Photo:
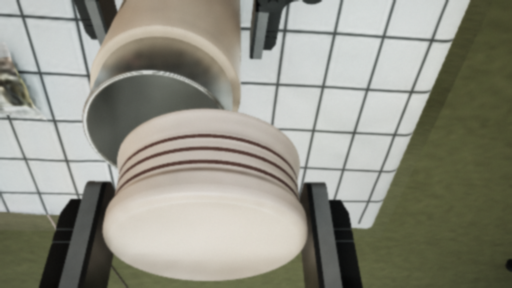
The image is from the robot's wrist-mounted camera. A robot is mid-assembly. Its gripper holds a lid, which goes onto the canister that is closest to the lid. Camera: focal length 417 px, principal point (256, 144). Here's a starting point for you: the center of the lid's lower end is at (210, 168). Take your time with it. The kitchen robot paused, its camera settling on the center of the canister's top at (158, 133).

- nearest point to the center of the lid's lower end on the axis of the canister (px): (151, 164)
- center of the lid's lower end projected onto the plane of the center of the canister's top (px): (212, 137)
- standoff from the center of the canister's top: 16.8 mm

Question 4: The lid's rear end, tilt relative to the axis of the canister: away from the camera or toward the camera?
away

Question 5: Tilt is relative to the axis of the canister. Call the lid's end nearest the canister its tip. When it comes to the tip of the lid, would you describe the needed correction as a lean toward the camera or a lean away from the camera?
Away

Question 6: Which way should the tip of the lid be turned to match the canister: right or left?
Right
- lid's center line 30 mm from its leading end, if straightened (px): (205, 237)

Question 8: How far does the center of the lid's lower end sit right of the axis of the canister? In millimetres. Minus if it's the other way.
20.8

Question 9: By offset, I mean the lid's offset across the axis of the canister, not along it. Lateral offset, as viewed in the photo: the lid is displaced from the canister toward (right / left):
Right
